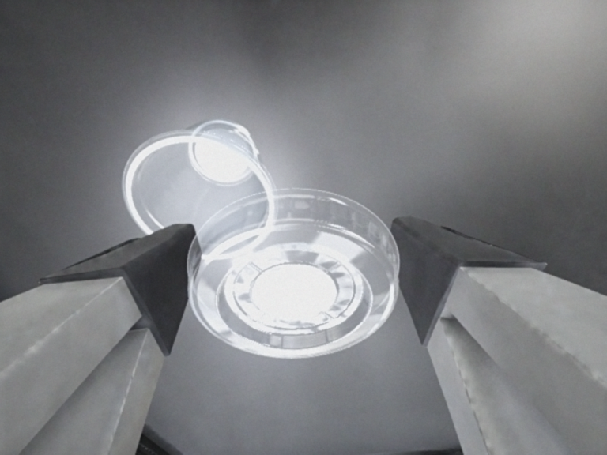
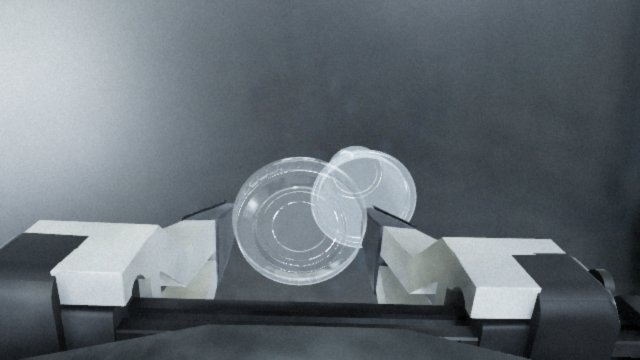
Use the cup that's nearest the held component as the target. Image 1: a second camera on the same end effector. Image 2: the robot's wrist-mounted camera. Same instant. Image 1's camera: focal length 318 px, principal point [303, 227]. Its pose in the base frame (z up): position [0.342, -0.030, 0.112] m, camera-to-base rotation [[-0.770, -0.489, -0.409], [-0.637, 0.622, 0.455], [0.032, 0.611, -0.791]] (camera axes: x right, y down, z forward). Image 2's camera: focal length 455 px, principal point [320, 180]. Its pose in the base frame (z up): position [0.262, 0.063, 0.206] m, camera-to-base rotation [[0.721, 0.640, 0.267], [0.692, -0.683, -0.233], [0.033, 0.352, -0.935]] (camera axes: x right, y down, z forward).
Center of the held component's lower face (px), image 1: [294, 278]
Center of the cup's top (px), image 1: [202, 206]
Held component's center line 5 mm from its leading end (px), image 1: [294, 295]
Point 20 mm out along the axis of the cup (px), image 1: [183, 253]
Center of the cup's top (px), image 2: [363, 201]
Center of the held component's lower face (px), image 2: [300, 221]
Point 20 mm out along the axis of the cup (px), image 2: [370, 223]
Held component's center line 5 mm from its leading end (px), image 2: [300, 227]
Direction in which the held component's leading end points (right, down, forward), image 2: [-0.04, -0.35, 0.94]
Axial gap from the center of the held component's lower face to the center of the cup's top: 26.4 mm
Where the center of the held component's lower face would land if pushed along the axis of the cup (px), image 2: [300, 192]
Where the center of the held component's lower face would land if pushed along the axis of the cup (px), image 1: [293, 211]

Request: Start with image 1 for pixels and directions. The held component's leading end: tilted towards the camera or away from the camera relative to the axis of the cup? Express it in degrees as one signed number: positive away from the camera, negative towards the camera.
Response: 0
